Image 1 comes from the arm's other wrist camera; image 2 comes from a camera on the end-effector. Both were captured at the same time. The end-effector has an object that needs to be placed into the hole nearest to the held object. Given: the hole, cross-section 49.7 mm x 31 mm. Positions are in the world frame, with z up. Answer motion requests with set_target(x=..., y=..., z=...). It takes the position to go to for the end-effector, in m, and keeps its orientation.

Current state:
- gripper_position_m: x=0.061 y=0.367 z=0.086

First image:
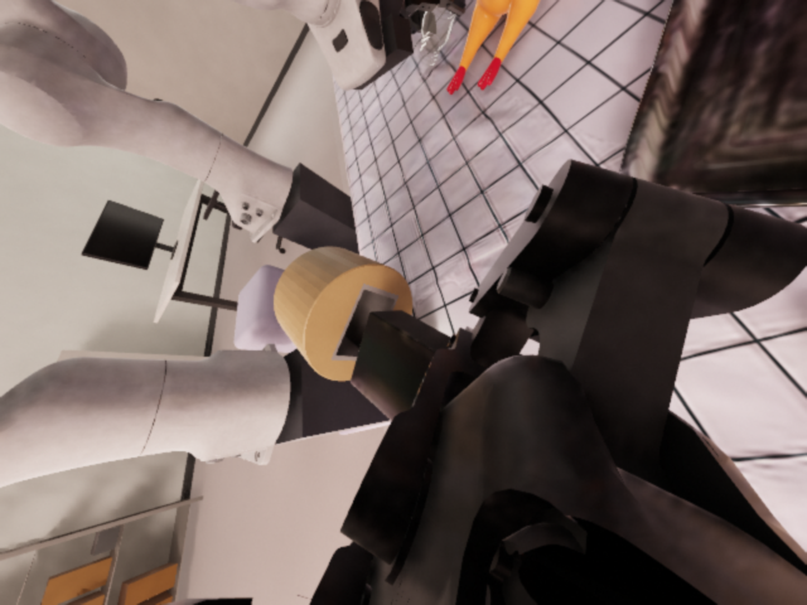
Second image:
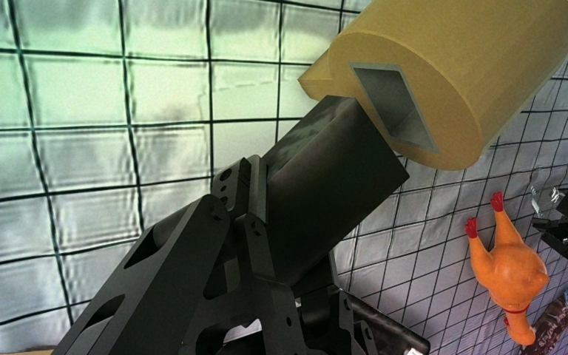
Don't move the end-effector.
set_target(x=0.061, y=0.367, z=0.086)
